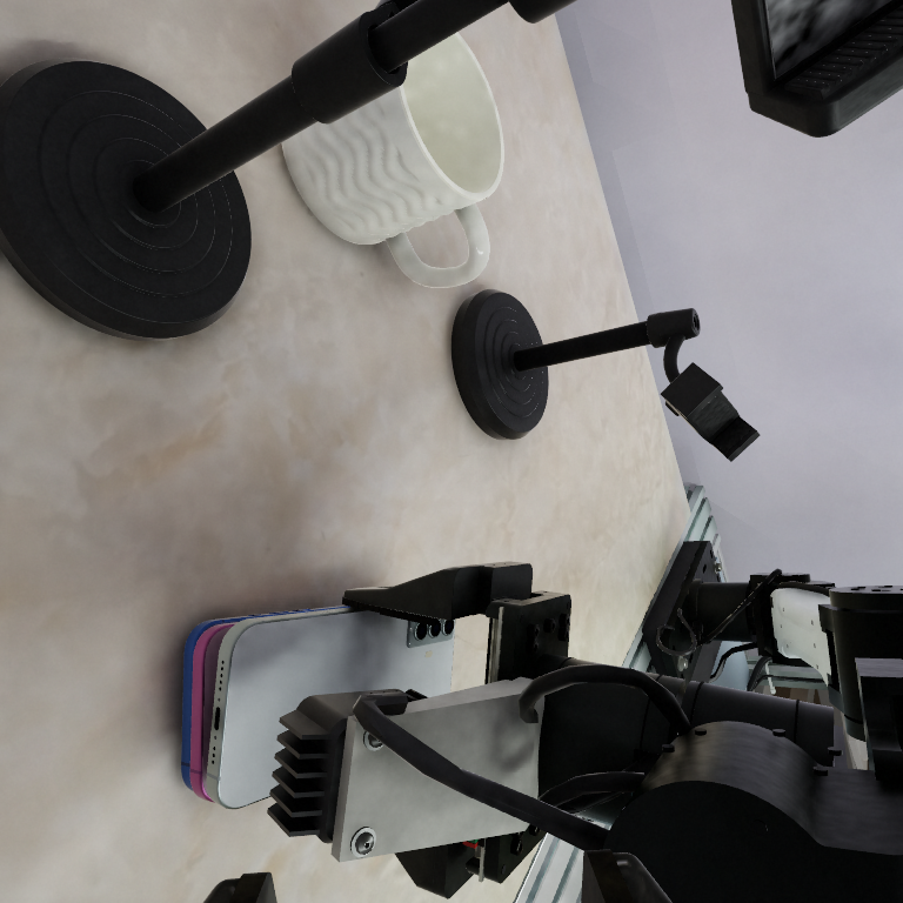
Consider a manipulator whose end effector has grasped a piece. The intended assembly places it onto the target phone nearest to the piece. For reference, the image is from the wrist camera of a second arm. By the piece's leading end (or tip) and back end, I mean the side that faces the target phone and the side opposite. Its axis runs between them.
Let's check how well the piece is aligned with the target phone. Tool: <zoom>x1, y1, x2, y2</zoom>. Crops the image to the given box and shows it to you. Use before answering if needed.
<zoom>30, 403, 530, 903</zoom>
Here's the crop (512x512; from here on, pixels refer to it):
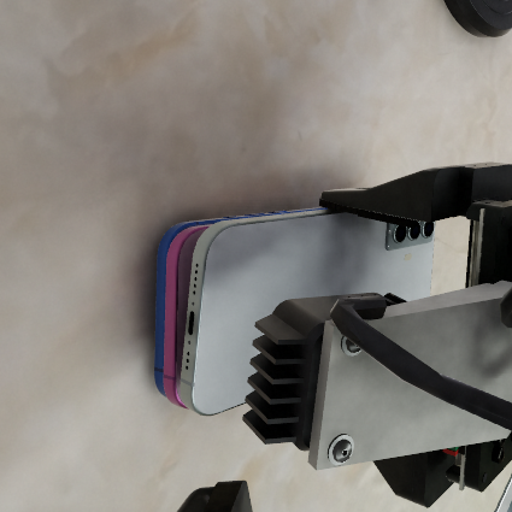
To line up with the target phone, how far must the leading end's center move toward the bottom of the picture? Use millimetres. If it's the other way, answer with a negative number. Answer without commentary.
2.5
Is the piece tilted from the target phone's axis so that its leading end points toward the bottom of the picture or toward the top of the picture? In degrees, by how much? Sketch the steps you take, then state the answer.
Leading end at [324, 286]
10 mm back along its center line: [340, 291]
If it were straight, that would be at [340, 288]
The difference has a component of 3.0 px toward the bottom of the picture
At about 2.37 px/mm, that's 3.0 / 2.37 = 1.3 mm
Its back end leans asin(1.3 / 10) = 7° that way, so its leading end points toward the top of the picture
=> Up, 7°
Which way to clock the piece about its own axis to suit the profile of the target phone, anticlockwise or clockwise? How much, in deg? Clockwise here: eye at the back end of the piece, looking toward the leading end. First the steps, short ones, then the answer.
Across its leading end, its midline runs from [318, 367] to [331, 207]
Matched to the target phone, that would run from [318, 367] to [331, 207]
So it's rolled about 0°
=> 0°
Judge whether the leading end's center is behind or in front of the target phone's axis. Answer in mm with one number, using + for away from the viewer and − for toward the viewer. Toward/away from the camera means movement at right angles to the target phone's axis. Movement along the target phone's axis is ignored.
-9.2
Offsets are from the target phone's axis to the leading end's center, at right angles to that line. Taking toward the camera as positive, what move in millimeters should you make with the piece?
-9.2 mm
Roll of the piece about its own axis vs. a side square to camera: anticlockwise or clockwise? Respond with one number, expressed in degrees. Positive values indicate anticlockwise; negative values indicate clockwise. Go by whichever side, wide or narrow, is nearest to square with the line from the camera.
20
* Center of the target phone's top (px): [311, 291]
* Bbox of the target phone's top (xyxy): [172, 203, 409, 420]
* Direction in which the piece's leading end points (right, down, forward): [-0.81, -0.02, 0.59]
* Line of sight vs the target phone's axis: 45°
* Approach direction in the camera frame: [-0.80, 0.11, 0.59]
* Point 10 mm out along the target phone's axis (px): [326, 293]
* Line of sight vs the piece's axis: 49°
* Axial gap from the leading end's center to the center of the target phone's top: 17.4 mm
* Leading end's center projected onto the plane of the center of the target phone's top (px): [298, 283]
